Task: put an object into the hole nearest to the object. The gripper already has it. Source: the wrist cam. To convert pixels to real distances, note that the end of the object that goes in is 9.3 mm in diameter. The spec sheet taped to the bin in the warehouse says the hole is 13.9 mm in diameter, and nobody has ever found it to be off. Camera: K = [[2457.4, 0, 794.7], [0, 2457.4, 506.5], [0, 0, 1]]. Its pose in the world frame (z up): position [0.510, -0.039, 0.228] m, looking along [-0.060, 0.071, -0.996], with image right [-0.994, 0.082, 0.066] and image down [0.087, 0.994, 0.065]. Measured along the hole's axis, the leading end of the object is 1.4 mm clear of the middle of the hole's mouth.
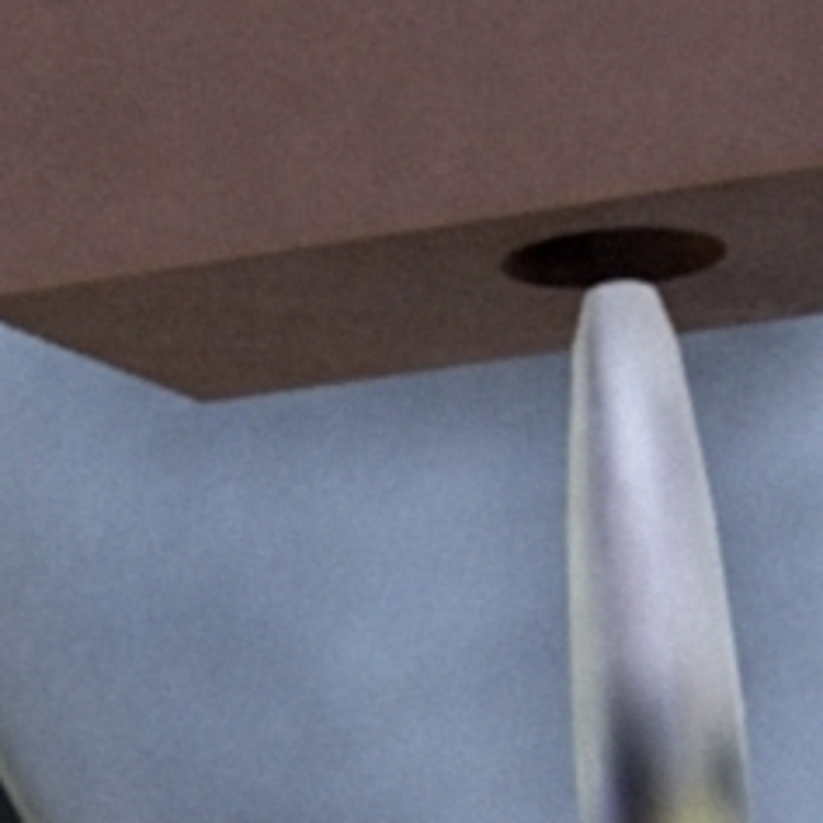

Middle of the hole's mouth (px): (614, 259)
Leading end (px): (619, 288)
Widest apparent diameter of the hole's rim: 228 px
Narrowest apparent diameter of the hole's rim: 60 px
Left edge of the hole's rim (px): (498, 268)
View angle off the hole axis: 75°
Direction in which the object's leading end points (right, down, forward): [-0.10, -0.95, 0.29]
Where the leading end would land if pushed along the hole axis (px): (618, 265)
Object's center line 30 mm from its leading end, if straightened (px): (662, 774)

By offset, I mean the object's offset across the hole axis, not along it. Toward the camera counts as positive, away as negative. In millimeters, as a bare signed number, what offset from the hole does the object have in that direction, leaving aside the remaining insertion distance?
-1.5

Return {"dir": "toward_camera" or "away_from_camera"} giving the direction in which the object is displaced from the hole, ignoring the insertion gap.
{"dir": "away_from_camera"}

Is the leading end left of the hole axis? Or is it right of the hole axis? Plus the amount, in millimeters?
Right, 0.2 mm

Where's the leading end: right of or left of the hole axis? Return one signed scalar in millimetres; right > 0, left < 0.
+0.2

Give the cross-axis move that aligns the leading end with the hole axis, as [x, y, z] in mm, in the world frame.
[0.2, -0.3, 1.5]

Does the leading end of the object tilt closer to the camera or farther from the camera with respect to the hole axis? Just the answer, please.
Farther

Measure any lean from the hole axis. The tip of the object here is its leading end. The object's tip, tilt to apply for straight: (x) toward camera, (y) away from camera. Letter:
x

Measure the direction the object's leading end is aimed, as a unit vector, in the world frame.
[0.00, -0.93, -0.36]

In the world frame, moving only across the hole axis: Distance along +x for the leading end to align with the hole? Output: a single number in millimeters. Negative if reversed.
+0.2

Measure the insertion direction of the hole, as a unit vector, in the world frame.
[0.00, -0.97, -0.23]
